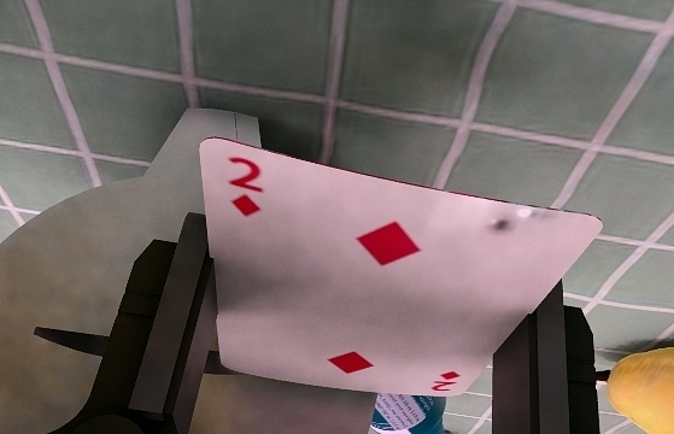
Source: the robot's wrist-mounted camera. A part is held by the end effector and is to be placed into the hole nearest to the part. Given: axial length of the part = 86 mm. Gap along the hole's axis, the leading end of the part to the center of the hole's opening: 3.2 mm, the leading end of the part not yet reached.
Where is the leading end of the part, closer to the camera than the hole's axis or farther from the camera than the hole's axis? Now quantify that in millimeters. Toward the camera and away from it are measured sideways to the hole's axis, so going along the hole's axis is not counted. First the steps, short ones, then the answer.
Leading end at [342, 385], hole at [163, 356]
Gap along the axis ≈ 3.2 mm
Pushed straight in, it lands at [341, 389]
Its miss has a component of 57.3 px closer to the camera
Scale that way ≈ 4.1 px/mm
Offset = 57.3 / 4.1 = 14.0 mm
=> closer, 14.0 mm
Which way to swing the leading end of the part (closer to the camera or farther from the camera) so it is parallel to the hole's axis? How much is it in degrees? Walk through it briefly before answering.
If it were straight, the part would be seen about 17° from end-on
It's seen about 19° from end-on
Its back end leans 19 - 17 = 2° farther from the camera, so its leading end points closer to the camera
=> farther, 2°
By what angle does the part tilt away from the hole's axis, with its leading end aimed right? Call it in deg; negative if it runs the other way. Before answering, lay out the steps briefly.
Leading end at [342, 385]
50 mm back along its center line: [370, 294]
If it were straight, that would be at [364, 302]
The difference has a component of 7.2 px right
At about 5.64 px/mm, that's 7.2 / 5.64 = 1.3 mm
Its back end leans asin(1.3 / 50) = 1° that way, so its leading end points left
=> -1
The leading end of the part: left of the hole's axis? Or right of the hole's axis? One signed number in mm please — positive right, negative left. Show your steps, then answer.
Leading end at [342, 385], hole at [163, 356]
Gap along the axis ≈ 3.2 mm
Pushed straight in, it lands at [341, 389]
Its miss has a component of 174.6 px right
Scale that way ≈ 4.31 px/mm
Offset = 174.6 / 4.31 = 40.5 mm
=> 40.5
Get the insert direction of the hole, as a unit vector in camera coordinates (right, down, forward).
[-0.13, 0.49, 0.86]
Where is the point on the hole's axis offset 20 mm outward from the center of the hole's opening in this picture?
[150, 325]
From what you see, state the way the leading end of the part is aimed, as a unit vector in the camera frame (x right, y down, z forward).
[-0.15, 0.52, 0.84]
